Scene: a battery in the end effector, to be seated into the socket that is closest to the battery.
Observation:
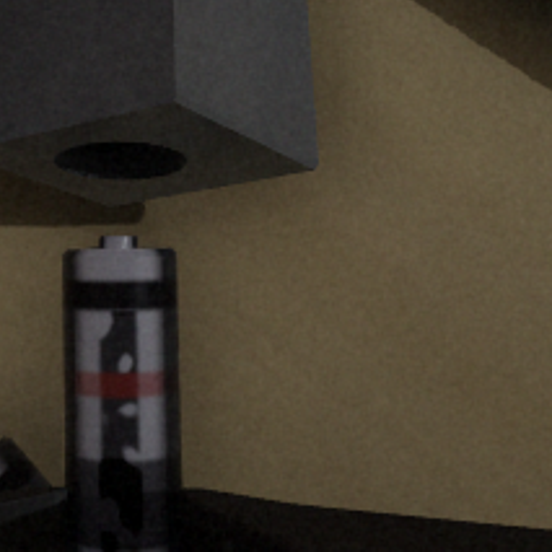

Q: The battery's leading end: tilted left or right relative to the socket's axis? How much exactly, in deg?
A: left, 1°
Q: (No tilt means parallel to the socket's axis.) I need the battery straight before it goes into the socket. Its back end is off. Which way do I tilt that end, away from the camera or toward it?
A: Toward the camera.
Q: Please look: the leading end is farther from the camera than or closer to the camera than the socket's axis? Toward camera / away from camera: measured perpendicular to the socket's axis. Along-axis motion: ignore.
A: closer
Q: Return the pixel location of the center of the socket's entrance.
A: (120, 161)
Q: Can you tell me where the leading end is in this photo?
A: (118, 236)
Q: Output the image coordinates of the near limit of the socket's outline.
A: (120, 141)
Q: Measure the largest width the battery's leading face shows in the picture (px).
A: 115 px
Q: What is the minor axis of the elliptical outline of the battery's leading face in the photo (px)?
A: 4 px
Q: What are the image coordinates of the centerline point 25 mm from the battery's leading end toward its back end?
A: (124, 533)
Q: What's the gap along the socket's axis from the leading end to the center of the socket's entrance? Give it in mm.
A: 7.9 mm
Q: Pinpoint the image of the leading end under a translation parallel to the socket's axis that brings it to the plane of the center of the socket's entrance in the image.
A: (118, 151)
